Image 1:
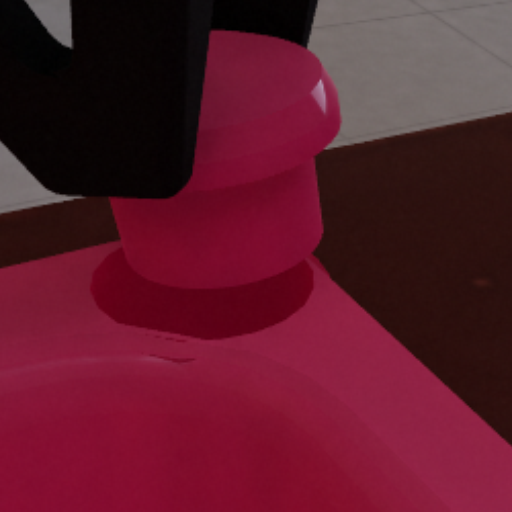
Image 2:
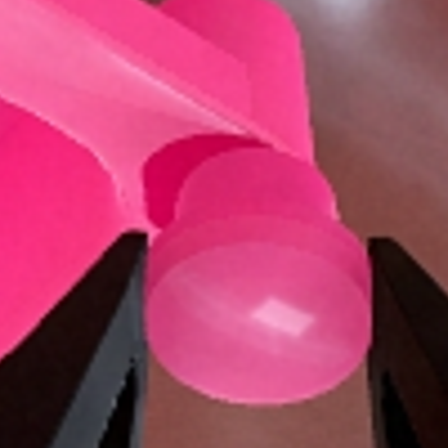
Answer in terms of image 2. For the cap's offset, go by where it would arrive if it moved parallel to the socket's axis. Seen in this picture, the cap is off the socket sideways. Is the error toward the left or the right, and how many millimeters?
Toward the right, 5 mm

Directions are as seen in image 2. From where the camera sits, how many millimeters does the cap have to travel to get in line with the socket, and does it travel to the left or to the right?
5 mm, to the left

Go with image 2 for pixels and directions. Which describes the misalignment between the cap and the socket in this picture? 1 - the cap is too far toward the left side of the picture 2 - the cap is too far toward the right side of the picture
2

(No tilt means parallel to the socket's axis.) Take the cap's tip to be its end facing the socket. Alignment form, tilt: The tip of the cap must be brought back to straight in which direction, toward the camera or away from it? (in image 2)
The tip must be brought back 7° toward the camera.

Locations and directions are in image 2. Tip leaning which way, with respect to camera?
Away from the camera.

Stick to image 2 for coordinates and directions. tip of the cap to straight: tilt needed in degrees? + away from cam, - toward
-7°
